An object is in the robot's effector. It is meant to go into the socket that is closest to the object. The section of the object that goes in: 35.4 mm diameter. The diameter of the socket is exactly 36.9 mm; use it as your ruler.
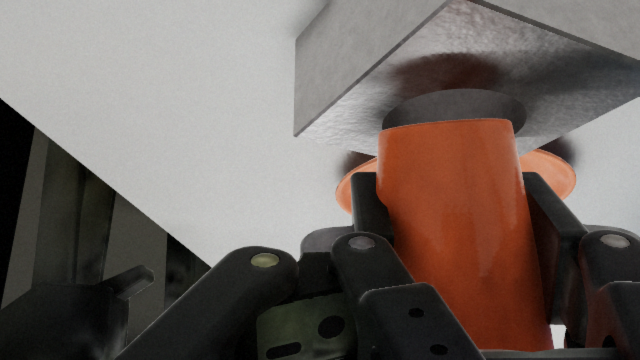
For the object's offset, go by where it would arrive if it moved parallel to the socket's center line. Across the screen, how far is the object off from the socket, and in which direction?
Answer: 2 mm to the left
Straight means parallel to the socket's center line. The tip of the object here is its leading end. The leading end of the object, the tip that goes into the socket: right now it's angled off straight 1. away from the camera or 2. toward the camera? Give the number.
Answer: 2
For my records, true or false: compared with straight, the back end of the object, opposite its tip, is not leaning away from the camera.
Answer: False
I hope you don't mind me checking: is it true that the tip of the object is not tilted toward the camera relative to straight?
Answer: No
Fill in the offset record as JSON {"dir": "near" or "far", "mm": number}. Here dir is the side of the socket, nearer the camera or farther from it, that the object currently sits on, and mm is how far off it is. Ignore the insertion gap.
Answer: {"dir": "near", "mm": 18}
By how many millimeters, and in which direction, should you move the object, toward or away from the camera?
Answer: 18 mm away from the camera
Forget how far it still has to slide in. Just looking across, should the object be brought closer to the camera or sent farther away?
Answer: farther away
